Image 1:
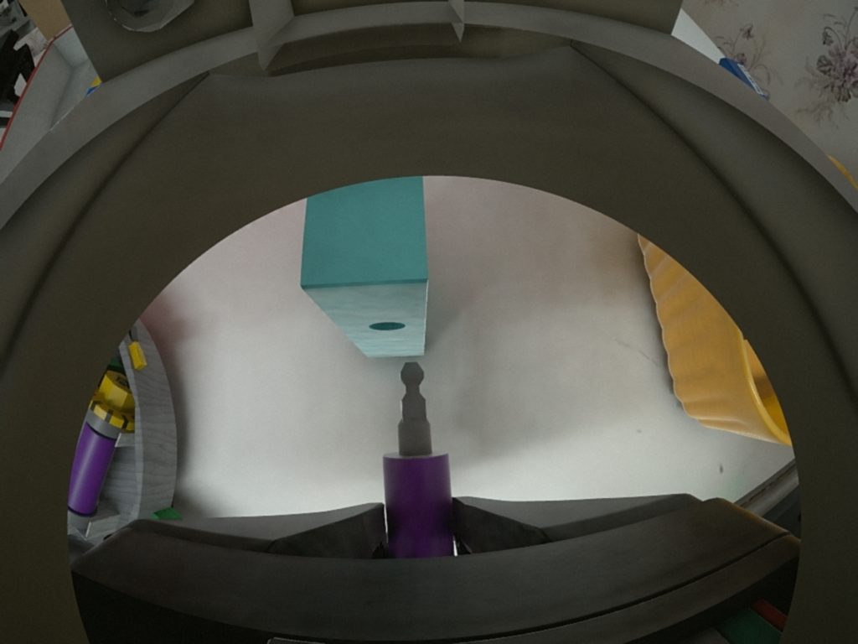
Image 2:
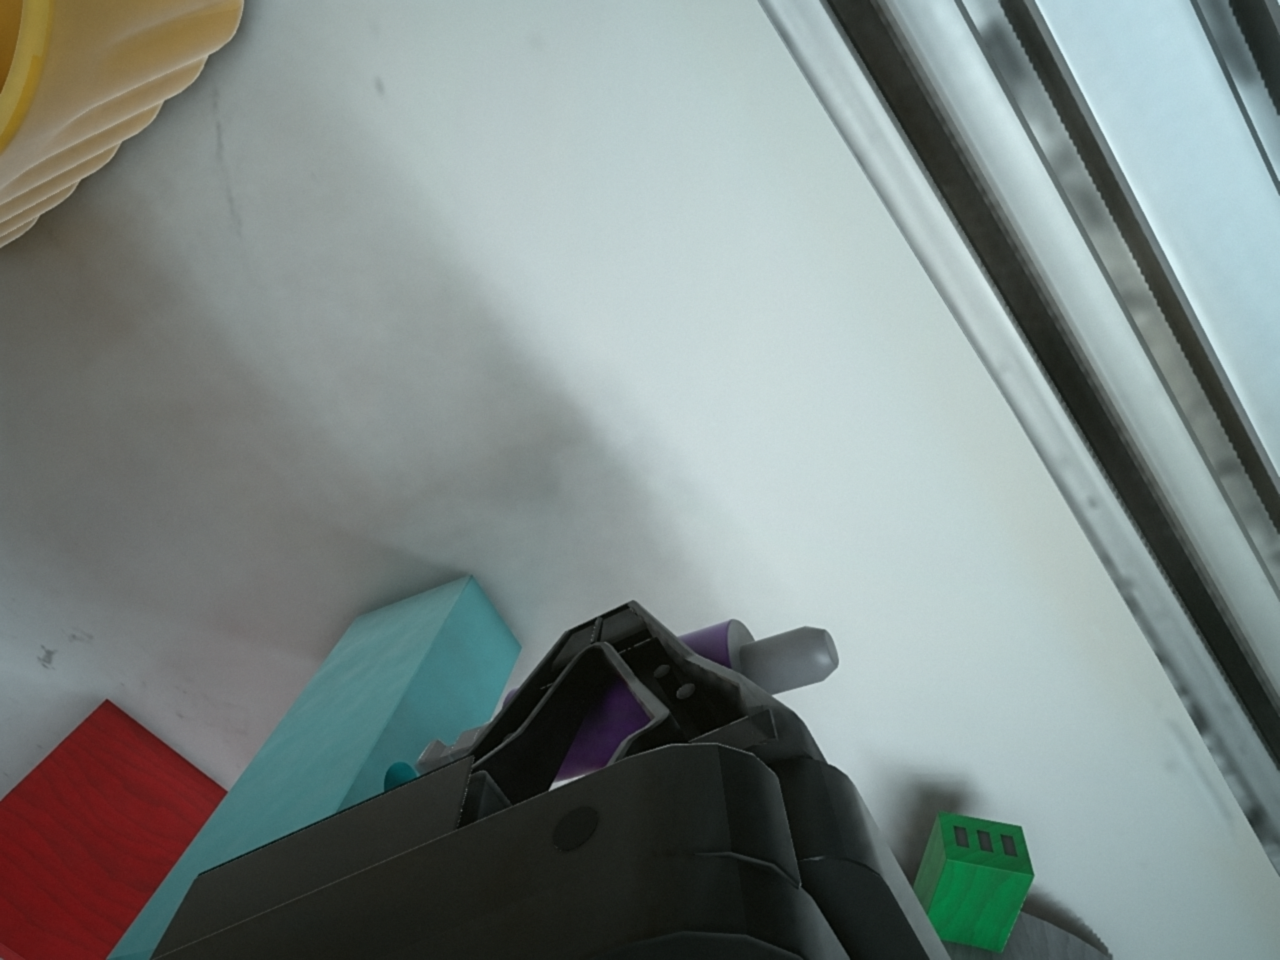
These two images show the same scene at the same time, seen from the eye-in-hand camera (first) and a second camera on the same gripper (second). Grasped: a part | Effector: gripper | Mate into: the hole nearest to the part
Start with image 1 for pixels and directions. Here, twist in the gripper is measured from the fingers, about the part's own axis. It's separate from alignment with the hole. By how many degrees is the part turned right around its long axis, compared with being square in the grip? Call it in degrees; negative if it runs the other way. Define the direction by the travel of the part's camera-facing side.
6
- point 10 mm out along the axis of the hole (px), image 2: (441,777)
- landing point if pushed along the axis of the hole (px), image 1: (409,322)
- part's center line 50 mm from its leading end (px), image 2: (649,701)
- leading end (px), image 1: (410,362)
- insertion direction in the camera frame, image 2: [-0.87, 0.34, 0.35]
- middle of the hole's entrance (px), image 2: (402,788)
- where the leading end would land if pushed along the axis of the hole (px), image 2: (376,779)
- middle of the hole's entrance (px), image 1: (387,326)
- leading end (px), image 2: (421,767)

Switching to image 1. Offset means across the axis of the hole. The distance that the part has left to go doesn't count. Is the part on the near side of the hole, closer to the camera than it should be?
Yes

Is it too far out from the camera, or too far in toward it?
Too far in toward the camera, 4 mm.
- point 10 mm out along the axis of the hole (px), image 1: (388,360)
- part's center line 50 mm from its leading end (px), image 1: (420,540)

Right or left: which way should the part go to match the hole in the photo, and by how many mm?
Left, 6 mm

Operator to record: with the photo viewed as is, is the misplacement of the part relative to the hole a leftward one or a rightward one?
Rightward

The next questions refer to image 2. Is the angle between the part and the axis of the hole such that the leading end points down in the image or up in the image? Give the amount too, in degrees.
0 degrees

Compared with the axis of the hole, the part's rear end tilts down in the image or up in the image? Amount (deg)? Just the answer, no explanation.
0 degrees
